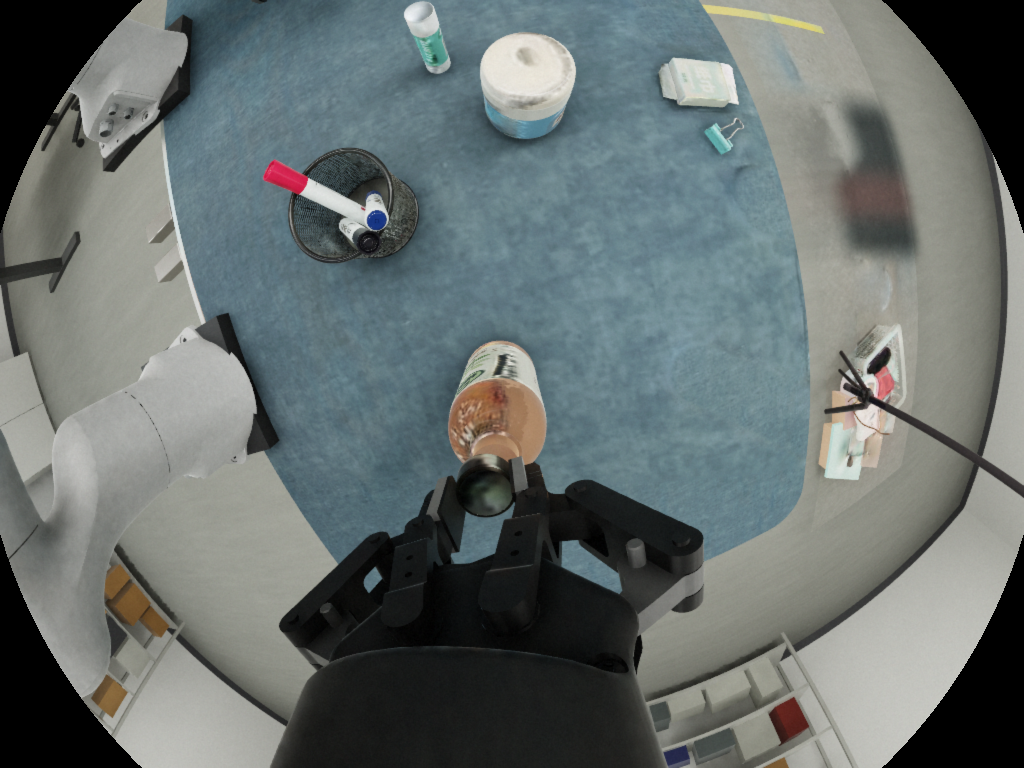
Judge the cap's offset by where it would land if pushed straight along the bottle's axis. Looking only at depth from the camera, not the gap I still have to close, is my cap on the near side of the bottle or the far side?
It's on the far side.

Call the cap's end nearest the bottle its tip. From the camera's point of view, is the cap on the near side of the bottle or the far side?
The far side.

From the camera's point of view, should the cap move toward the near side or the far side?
Toward the near side.

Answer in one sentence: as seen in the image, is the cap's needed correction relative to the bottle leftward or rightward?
Its needed correction is rightward.

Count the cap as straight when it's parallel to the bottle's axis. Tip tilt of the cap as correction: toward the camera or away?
As correction, the tip should be tilted 3° toward the camera.

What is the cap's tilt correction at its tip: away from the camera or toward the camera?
The tip needs 3° toward the camera.

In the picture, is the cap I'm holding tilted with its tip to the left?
Yes

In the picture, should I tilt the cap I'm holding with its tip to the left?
No

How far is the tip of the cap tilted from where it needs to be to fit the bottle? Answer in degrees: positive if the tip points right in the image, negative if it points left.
-3°
